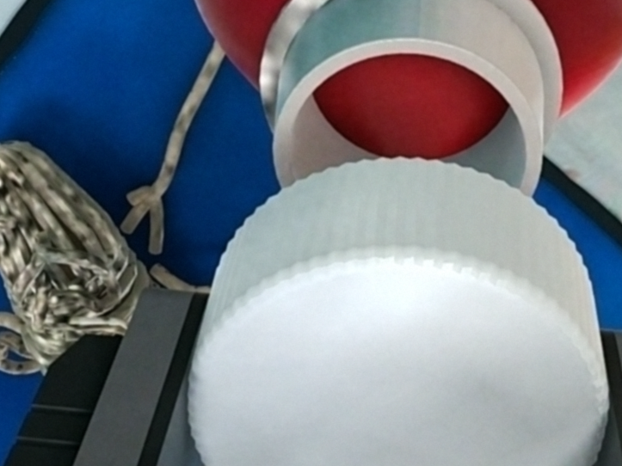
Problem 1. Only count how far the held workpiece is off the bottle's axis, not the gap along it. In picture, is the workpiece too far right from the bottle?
Yes
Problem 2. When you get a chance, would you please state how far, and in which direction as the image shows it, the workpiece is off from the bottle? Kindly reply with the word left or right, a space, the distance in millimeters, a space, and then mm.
right 1 mm
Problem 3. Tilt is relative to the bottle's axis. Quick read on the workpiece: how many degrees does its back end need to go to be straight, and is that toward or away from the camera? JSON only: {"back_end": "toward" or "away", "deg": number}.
{"back_end": "away", "deg": 2}
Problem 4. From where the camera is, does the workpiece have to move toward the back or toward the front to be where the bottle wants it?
front
